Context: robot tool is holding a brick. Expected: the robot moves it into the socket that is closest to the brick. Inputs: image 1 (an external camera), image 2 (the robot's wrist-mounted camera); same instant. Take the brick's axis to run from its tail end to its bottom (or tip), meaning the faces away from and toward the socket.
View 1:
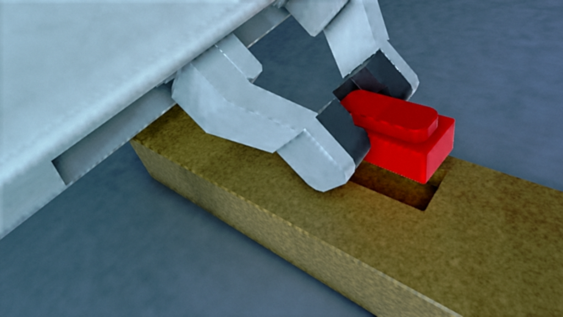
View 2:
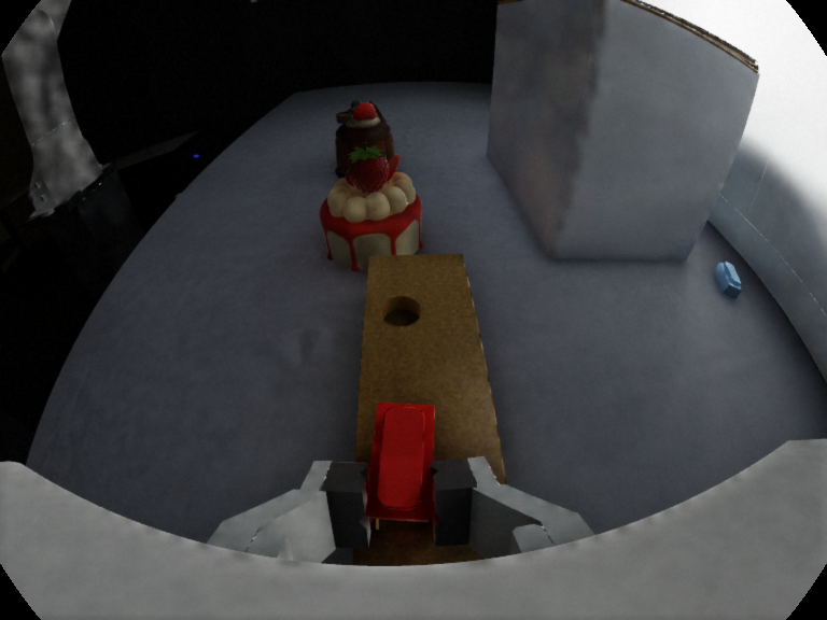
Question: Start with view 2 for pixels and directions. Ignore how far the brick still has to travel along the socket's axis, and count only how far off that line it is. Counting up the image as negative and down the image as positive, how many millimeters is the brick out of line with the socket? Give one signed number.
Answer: -0.9 mm
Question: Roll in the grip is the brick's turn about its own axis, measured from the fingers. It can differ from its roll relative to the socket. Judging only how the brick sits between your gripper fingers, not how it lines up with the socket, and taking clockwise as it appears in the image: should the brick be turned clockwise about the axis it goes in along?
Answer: No
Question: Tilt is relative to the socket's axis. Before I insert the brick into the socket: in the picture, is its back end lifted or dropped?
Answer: Dropped
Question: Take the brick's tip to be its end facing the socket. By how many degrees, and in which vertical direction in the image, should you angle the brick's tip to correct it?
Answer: 4.2° down
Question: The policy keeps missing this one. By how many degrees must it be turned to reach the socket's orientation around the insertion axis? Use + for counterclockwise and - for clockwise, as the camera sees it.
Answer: 5.3°
